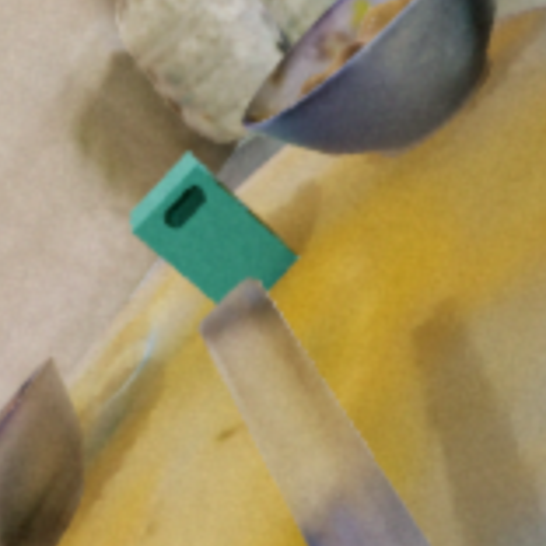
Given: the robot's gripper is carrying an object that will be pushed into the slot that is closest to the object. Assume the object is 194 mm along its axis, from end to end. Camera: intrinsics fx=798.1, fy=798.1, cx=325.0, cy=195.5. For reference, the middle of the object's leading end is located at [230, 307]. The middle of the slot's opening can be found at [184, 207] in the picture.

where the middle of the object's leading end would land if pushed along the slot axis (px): [180, 191]
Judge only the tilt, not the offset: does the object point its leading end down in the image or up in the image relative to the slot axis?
up
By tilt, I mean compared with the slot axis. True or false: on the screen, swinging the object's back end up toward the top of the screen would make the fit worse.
False
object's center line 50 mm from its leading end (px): [328, 478]
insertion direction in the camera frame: [-0.25, -0.18, 0.95]
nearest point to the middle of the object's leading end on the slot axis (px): [236, 335]
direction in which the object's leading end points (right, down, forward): [-0.44, -0.50, 0.75]
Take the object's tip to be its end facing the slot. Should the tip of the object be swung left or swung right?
It should be swung right.
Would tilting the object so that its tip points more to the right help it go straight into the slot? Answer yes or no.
yes
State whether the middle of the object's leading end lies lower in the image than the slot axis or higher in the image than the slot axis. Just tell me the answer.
higher
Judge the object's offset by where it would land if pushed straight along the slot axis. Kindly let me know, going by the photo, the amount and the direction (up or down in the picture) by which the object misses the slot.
Up, 7 mm
